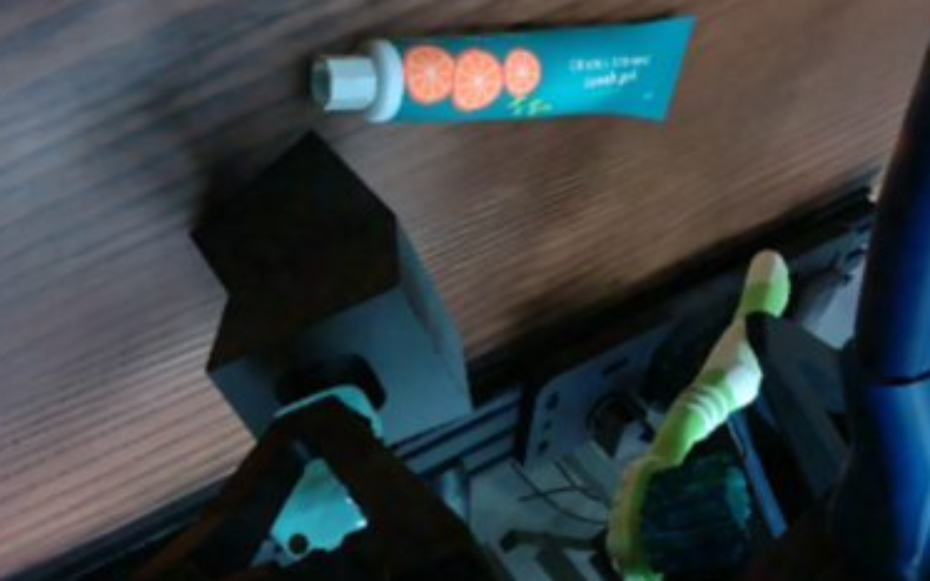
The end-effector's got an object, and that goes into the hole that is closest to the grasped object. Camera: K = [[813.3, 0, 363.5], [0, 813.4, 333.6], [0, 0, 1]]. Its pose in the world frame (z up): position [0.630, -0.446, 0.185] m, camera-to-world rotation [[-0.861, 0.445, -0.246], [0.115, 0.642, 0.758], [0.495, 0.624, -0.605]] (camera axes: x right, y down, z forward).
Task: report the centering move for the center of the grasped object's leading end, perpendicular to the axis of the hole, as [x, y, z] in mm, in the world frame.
[-1.7, -4.3, -0.7]

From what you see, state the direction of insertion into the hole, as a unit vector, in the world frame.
[-0.45, 0.31, -0.84]

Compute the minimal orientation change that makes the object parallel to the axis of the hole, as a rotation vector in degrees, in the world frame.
[0, 1, 0]

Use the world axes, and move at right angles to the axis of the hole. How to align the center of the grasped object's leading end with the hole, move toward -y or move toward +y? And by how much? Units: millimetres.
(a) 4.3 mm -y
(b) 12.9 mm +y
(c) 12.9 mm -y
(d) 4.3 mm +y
a

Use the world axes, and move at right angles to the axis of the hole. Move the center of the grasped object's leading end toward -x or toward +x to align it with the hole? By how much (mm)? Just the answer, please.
1.7 mm -x

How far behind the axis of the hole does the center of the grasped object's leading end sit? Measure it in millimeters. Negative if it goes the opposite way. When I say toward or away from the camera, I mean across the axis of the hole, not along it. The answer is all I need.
4.7
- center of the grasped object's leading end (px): [328, 416]
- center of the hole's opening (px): [331, 395]
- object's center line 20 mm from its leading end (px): [325, 473]
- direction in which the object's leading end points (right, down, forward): [0.00, -0.52, 0.86]
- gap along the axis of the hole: 1.9 mm
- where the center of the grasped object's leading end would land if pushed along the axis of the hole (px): [329, 411]
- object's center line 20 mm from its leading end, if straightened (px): [324, 473]
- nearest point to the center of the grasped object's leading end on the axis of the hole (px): [330, 400]
